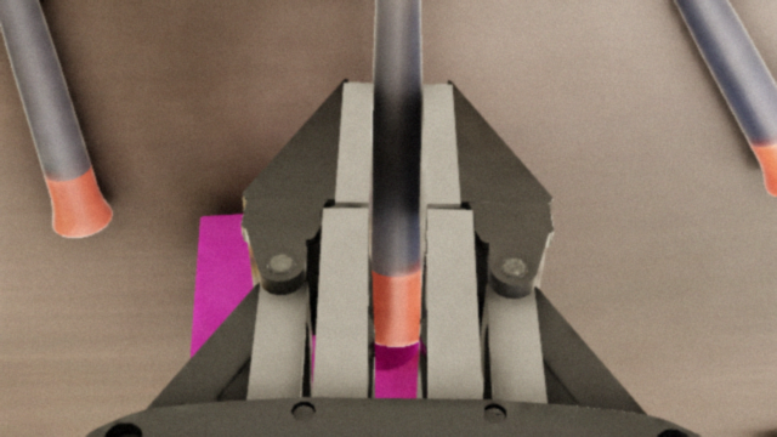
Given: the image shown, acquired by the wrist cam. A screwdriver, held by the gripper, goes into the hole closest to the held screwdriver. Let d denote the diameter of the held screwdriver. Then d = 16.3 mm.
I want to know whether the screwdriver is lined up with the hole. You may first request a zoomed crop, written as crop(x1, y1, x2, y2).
crop(220, 97, 560, 437)
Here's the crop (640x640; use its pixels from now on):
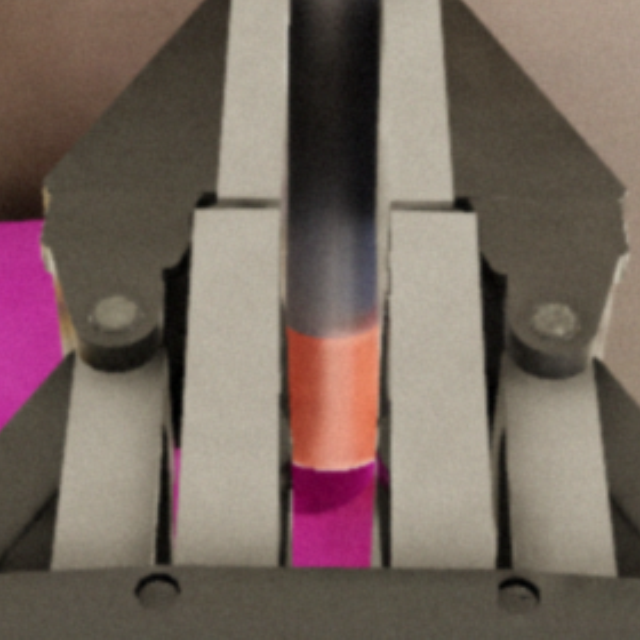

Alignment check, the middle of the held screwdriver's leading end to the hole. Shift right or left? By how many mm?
left, 3.3 mm

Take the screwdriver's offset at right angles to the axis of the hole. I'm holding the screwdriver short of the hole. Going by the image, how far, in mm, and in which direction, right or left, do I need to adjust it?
3.3 mm, left

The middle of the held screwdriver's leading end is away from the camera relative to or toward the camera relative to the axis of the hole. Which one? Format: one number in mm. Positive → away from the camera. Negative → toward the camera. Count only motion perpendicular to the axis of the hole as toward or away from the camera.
+0.5

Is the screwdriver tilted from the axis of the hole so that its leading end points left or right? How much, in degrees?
right, 1°

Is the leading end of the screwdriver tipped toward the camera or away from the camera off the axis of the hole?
toward

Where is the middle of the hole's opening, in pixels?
[303, 461]

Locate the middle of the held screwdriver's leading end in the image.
[329, 436]

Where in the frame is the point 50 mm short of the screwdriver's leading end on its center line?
[333, 59]

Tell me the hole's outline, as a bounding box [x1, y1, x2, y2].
[231, 410, 374, 514]

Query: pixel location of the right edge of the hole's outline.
[374, 462]

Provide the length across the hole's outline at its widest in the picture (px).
143 px

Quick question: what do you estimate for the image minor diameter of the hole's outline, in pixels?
104 px

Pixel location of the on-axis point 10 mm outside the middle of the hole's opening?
[303, 404]

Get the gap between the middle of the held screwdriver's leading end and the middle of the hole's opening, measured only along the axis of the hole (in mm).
3.9 mm

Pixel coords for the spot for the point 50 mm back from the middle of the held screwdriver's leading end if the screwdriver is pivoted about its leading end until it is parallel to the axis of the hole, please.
[338, 108]

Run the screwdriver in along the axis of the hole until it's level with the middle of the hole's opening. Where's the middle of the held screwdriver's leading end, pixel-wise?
[329, 458]
